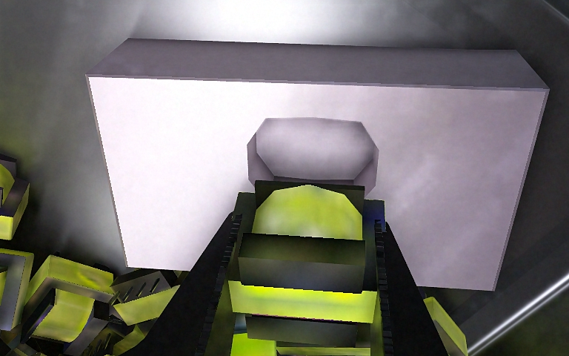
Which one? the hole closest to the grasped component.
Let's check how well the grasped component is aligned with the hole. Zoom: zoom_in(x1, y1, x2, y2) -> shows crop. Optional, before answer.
zoom_in(180, 50, 480, 350)
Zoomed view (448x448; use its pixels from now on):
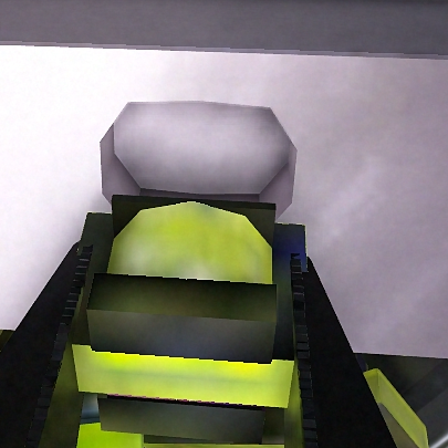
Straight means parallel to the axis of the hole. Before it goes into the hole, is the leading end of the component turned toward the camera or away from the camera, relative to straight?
toward
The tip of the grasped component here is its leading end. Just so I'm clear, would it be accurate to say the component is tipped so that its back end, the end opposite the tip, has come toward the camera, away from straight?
No
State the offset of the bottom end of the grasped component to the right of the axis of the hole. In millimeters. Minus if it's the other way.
1
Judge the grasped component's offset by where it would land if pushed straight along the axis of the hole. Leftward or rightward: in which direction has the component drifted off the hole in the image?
Rightward
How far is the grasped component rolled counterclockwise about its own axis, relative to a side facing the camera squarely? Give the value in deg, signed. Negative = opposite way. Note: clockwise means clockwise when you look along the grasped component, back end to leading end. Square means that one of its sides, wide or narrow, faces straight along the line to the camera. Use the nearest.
3
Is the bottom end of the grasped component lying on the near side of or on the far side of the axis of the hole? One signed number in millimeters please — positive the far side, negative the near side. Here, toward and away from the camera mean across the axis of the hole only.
0
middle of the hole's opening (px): (196, 172)
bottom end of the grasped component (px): (194, 242)
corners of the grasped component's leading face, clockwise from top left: (87, 211), (305, 224), (298, 271), (92, 258)
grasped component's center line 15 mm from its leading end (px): (183, 347)
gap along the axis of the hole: 15 mm
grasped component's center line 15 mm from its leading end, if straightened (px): (185, 330)
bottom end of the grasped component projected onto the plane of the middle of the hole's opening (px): (201, 175)
